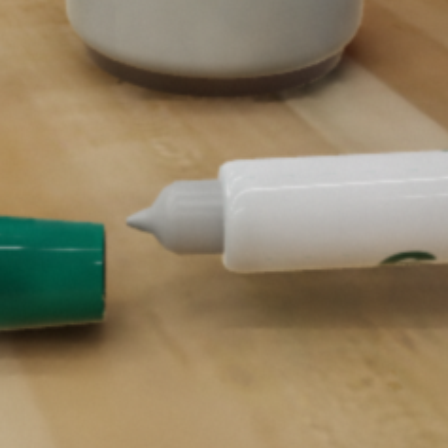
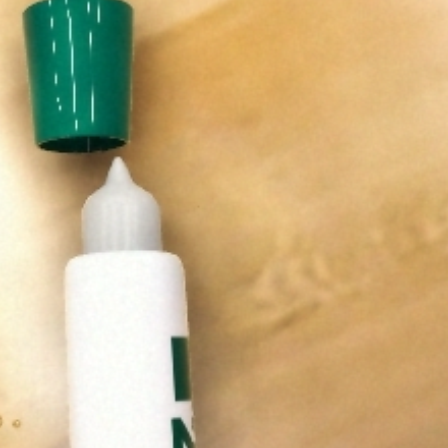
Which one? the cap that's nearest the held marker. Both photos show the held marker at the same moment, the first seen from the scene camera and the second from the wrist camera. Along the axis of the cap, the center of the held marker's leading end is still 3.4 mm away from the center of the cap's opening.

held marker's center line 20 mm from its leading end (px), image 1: [253, 215]
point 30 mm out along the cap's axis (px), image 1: [297, 270]
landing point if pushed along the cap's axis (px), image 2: [116, 136]
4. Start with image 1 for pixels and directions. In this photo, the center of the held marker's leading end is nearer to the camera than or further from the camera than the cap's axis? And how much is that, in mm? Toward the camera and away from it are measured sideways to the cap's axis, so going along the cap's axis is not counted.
1.9 mm further
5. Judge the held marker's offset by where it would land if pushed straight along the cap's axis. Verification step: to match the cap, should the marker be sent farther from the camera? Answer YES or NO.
NO
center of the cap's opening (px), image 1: [104, 272]
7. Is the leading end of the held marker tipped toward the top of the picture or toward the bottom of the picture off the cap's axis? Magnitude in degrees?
2.5 deg down
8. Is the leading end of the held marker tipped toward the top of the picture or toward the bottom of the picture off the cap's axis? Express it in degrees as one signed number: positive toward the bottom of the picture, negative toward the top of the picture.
+2.5
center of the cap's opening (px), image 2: [82, 144]
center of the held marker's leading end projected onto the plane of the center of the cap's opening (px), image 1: [104, 221]
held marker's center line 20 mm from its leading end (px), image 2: [124, 291]
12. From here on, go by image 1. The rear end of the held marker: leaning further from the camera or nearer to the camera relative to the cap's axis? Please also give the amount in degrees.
0.8 deg nearer
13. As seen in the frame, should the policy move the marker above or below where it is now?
Below
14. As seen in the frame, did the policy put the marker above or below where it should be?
Above
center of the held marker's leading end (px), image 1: [126, 221]
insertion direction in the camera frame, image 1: [-1.00, 0.00, -0.04]
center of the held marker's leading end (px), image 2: [117, 158]
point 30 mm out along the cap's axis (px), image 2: [89, 337]
